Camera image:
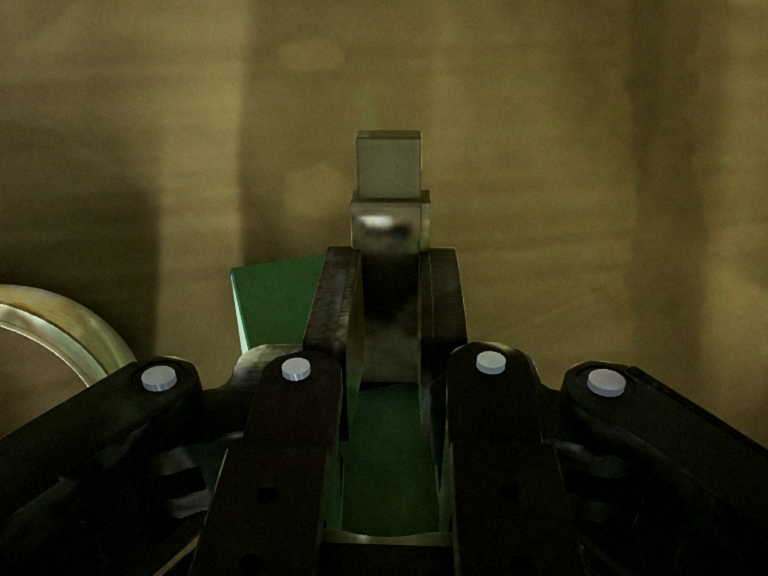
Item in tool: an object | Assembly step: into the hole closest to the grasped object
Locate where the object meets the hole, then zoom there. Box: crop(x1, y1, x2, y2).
crop(230, 130, 540, 440)
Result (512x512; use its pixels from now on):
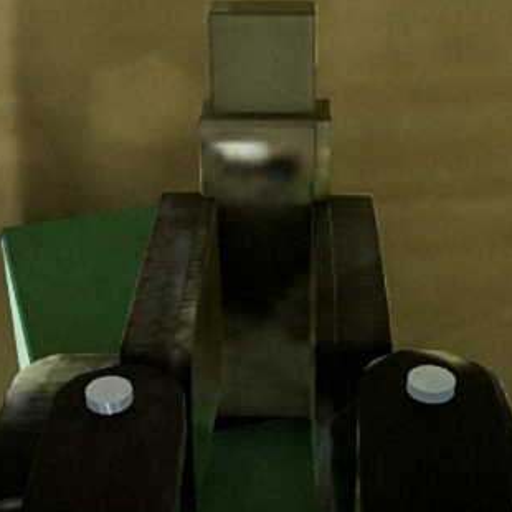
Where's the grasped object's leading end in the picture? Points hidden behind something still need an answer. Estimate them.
(267, 403)
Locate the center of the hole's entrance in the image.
(254, 404)
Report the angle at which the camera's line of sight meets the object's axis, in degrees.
52 degrees
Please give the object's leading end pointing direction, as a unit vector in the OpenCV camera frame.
[0.01, 0.85, 0.52]
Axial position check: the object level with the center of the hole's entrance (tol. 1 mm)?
yes
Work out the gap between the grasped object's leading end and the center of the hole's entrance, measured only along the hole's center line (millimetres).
0.5 mm
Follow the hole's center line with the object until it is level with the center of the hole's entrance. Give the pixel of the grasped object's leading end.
(267, 406)
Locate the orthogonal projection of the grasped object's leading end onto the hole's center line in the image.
(254, 401)
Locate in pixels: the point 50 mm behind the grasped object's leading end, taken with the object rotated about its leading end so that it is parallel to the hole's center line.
(265, 55)
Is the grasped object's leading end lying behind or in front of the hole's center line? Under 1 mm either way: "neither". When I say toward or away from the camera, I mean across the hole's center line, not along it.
neither
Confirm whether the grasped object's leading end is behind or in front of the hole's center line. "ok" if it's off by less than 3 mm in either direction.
ok
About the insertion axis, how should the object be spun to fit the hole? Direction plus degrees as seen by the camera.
CCW 19°
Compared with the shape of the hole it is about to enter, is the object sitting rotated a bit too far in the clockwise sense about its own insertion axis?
Yes
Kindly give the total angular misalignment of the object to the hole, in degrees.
1 degree
